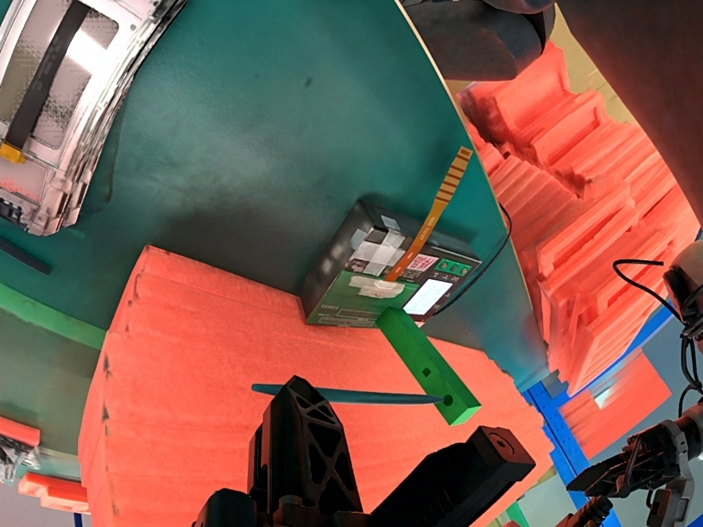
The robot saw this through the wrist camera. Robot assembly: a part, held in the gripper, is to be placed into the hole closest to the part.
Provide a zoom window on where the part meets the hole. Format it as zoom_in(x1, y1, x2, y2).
zoom_in(390, 350, 490, 450)
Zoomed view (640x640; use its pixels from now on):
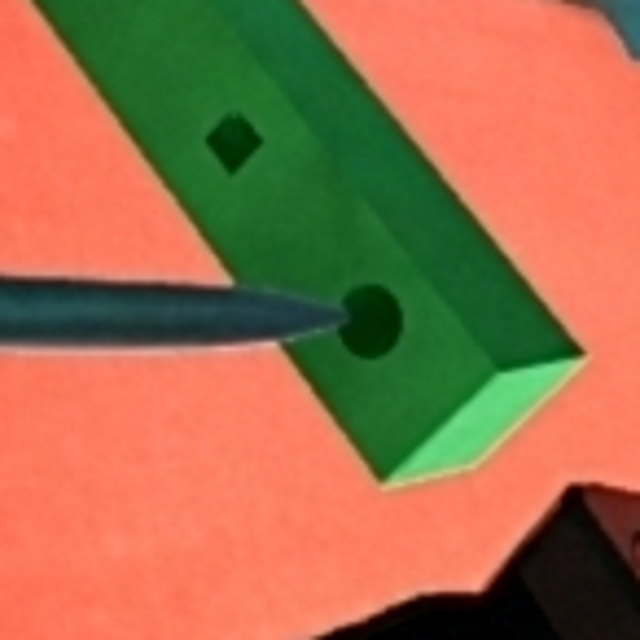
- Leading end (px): (342, 316)
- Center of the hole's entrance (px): (369, 321)
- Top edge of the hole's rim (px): (366, 283)
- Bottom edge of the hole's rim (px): (372, 359)
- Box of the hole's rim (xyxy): [336, 283, 402, 359]
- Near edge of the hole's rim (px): (402, 317)
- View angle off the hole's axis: 32°
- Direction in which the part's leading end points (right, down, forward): [0.74, 0.30, 0.61]
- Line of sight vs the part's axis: 33°
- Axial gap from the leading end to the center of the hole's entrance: 5.0 mm
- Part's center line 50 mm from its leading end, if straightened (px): (34, 344)
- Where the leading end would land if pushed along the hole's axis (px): (367, 314)
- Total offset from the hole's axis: 0.8 mm
